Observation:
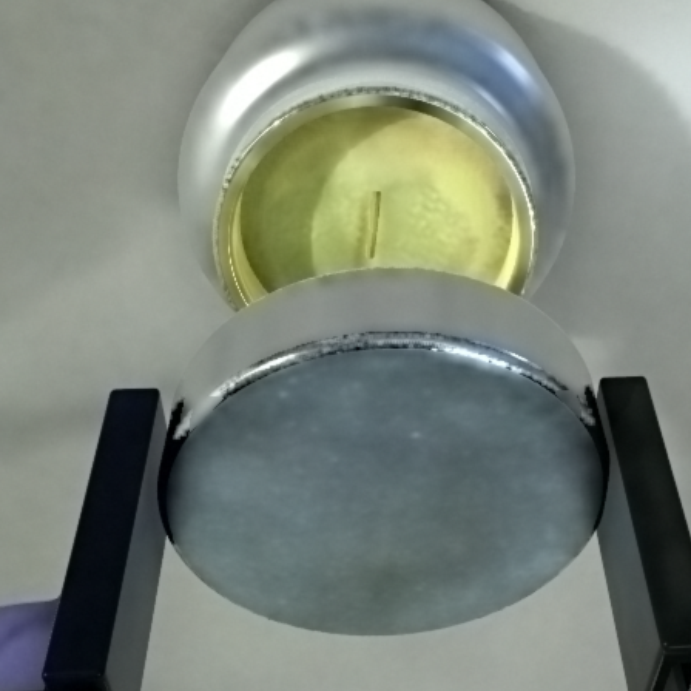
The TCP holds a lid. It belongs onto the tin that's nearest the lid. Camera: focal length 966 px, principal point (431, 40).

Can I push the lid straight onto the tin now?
Not yet. Tilt the lid's tail end 14° toward the camera, pivoting on its leading end. Move the lid 2.0 mm left and 14.2 mm toward the camera. Then push it straight on.
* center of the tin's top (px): (376, 243)
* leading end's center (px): (386, 426)
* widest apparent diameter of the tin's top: 330 px
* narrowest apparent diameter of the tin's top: 299 px
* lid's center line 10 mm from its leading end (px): (387, 484)
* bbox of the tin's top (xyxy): [212, 88, 540, 388]
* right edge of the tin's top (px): (540, 245)
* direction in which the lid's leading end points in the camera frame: [-0.06, -0.47, 0.88]
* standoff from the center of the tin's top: 32.4 mm
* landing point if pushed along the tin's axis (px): (386, 315)
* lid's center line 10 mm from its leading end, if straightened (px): (385, 471)
